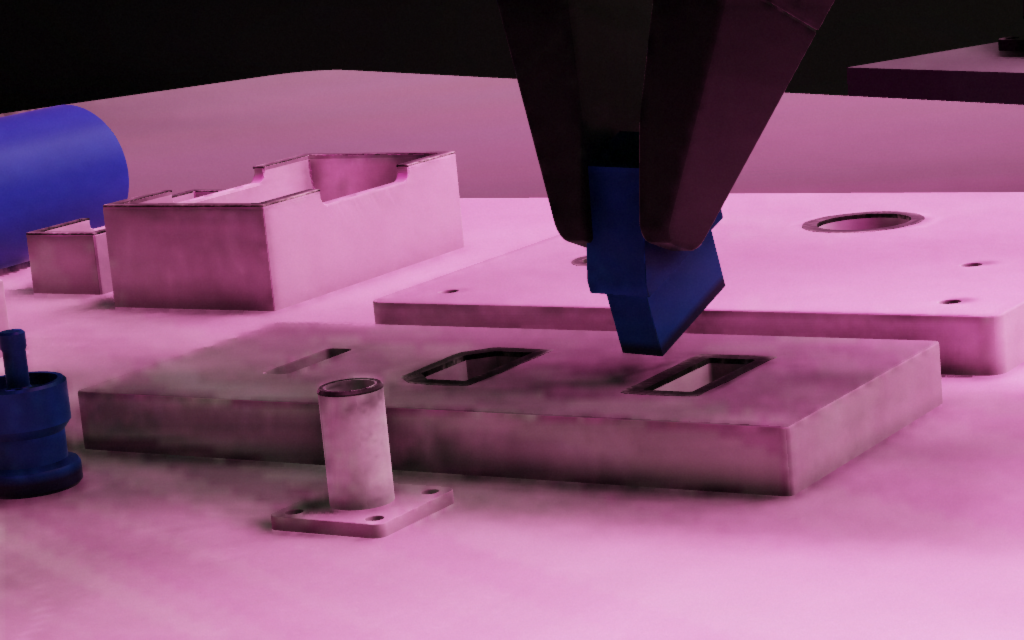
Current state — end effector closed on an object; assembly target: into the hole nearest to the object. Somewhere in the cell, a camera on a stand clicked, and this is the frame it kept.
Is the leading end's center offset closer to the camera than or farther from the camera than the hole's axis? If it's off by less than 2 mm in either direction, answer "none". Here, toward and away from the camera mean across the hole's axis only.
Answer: Farther
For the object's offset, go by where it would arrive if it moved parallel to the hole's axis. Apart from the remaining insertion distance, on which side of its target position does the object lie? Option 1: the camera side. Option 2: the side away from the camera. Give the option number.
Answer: 2
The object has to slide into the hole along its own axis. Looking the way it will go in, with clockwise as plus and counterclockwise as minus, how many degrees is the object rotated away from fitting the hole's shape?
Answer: +4°
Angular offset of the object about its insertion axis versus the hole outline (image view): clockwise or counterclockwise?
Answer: clockwise
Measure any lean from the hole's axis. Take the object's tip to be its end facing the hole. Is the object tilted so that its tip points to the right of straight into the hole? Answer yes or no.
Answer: yes
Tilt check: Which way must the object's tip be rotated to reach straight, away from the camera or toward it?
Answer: The tip must be rotated 18° toward the camera.
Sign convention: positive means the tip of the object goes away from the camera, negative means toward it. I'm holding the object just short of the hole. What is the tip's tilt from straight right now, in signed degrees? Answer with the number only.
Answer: 18
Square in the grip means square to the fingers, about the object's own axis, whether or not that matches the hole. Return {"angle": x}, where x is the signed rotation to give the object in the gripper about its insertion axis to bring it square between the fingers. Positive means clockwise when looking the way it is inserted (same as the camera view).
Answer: {"angle": -5}
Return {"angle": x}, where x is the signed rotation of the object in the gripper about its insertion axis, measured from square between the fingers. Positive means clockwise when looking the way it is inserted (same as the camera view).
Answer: {"angle": 5}
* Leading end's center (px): (674, 318)
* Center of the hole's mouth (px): (700, 374)
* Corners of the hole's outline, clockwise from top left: (641, 390), (708, 357), (757, 359), (692, 392)
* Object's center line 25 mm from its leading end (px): (632, 159)
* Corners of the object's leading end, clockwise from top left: (686, 282), (725, 285), (662, 356), (622, 352)
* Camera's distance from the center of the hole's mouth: 33.6 cm
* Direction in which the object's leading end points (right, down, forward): [0.25, 0.85, 0.47]
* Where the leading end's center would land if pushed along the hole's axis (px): (678, 366)
